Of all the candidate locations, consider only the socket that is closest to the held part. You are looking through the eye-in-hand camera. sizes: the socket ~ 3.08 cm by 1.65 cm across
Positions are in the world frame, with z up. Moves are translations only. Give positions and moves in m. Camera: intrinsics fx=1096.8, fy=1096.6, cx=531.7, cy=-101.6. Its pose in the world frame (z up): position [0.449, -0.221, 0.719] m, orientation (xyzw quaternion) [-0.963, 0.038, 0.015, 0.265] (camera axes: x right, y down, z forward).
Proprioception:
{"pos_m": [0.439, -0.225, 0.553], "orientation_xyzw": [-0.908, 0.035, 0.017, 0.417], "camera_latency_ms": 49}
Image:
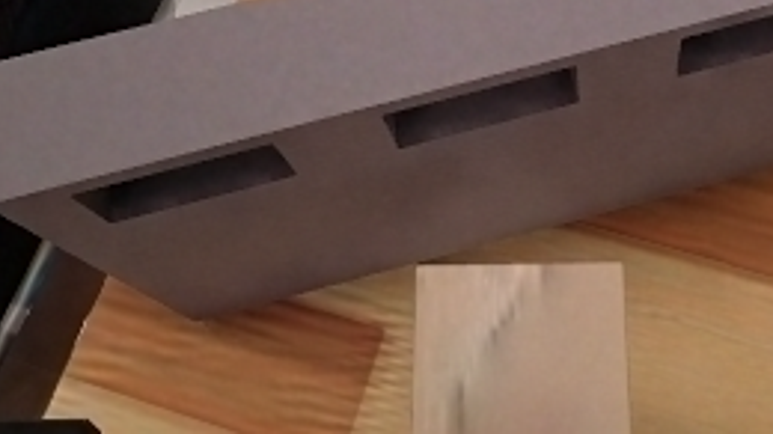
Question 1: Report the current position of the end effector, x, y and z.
[0.439, -0.225, 0.553]
